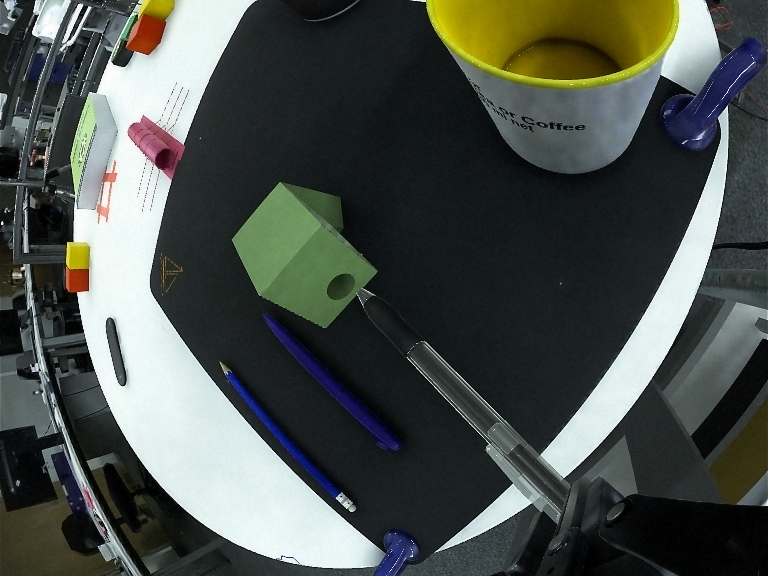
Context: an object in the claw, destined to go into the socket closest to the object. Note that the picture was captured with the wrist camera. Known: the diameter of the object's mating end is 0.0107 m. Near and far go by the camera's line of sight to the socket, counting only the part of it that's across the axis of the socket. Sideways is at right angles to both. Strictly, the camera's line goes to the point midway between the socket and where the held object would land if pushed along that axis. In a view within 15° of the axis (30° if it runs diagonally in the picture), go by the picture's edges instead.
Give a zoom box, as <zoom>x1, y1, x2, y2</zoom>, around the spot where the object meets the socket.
<zoom>290, 210, 430, 350</zoom>
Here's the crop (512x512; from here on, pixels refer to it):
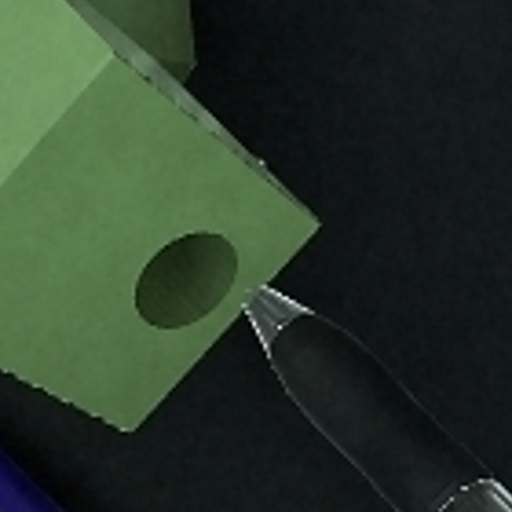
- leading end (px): [254, 295]
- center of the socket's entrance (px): [186, 281]
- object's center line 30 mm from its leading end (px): [404, 452]
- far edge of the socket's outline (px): [212, 310]
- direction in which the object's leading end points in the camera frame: [-0.60, -0.59, 0.55]

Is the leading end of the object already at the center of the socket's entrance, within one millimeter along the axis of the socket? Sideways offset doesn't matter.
no
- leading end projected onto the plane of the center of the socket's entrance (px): [201, 236]

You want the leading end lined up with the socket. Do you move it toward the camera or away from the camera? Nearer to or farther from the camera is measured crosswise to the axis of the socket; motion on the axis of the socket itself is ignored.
away

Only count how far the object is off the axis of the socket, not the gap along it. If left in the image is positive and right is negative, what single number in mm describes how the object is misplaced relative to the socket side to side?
-5.4 mm

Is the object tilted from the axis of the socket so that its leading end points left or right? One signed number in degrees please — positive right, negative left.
-1

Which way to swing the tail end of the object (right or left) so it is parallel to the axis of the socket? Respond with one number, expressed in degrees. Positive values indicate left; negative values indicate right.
1

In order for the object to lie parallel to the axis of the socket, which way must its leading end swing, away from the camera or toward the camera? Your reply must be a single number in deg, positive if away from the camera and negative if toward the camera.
5

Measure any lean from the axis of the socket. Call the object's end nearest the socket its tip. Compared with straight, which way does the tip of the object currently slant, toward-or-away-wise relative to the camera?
Toward the camera
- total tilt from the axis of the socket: 5°
